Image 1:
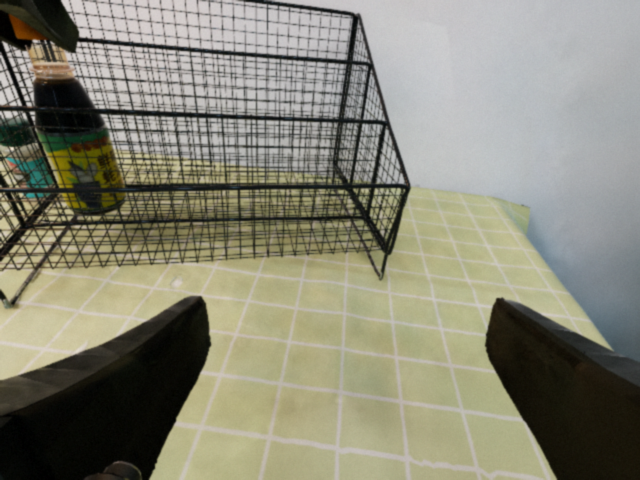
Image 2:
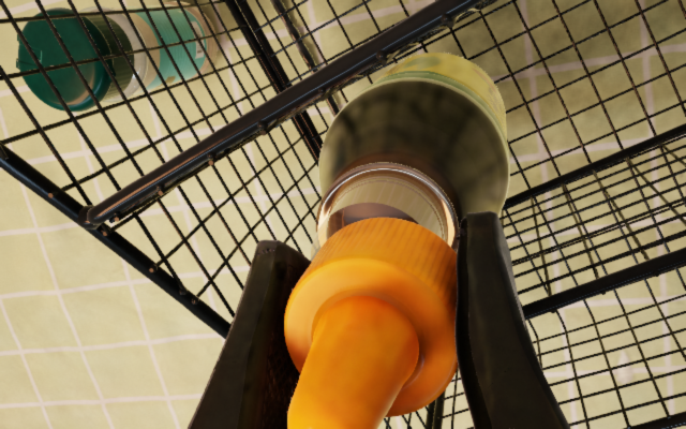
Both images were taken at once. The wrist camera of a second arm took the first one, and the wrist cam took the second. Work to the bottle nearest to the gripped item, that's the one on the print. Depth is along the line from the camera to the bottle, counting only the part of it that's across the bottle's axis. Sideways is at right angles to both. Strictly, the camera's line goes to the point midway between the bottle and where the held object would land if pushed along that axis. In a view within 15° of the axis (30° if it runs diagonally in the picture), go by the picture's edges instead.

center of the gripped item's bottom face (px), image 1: (41, 38)
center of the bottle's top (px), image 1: (51, 64)
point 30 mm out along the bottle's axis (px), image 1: (36, 22)
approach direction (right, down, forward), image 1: [-0.10, 0.80, 0.59]
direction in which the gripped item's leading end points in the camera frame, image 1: [-0.05, 0.82, 0.57]
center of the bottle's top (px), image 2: (383, 238)
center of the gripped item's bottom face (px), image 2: (389, 294)
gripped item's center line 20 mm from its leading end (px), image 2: (364, 347)
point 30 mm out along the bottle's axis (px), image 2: (356, 299)
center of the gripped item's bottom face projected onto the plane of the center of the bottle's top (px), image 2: (403, 254)
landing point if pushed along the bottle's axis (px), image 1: (51, 66)
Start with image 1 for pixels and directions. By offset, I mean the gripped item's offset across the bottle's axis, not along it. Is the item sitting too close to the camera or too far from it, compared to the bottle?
Too close
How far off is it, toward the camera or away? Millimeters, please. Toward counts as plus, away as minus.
+5.7 mm
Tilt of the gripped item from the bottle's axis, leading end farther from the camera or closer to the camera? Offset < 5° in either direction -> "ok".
ok
